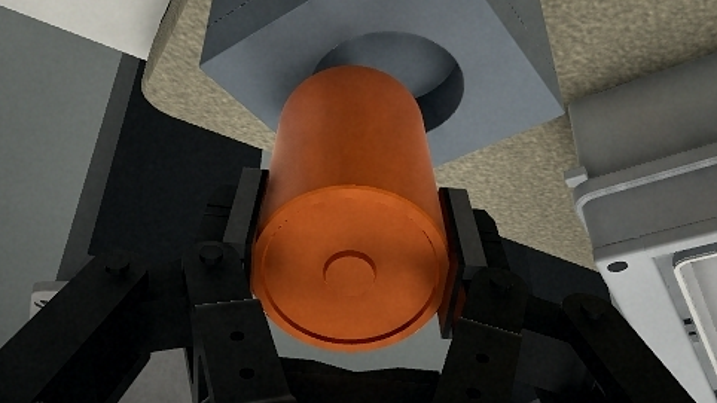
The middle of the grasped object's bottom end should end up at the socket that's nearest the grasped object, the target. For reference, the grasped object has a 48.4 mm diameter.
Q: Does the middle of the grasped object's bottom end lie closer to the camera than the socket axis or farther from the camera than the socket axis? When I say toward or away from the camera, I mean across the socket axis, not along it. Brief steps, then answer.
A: Leading end at (351, 133), socket at (386, 91)
Gap along the axis ≈ 16.8 mm
Pushed straight in, it lands at (351, 97)
Its miss has a component of 5.9 px farther from the camera
Scale that way ≈ 2.05 px/mm
Offset = 5.9 / 2.05 = 2.9 mm
Answer: Farther
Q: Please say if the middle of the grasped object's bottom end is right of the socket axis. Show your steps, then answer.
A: Leading end at (351, 133), socket at (386, 91)
Gap along the axis ≈ 16.8 mm
Pushed straight in, it lands at (351, 97)
Its miss has a component of 34.9 px left
Scale that way ≈ 2.89 px/mm
Offset = 34.9 / 2.89 = 12.1 mm
Answer: No
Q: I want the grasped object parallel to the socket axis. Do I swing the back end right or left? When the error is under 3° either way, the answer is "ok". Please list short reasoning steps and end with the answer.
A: Leading end at (351, 133)
50 mm back along its center line: (350, 209)
If it were straight, that would be at (348, 261)
The difference has a component of 3.0 px right
At about 3.52 px/mm, that's 3.0 / 3.52 = 0.9 mm
Its back end leans asin(0.9 / 50) = 1° that way, so its leading end points left
Answer: ok
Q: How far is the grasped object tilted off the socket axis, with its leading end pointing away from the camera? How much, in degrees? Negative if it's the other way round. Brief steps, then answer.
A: If it were straight, the grasped object would be seen about 48° from end-on
It's seen about 25° from end-on
Its back end leans 48 - 25 = 23° closer to the camera, so its leading end points farther from the camera
Answer: 23
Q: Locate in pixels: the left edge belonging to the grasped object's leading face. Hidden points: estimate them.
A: (278, 134)
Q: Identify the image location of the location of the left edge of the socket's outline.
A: (309, 91)
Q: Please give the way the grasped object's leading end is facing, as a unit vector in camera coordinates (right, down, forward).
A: [0.02, -0.49, 0.87]
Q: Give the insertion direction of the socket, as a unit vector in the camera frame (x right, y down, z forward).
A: [0.03, -0.80, 0.61]
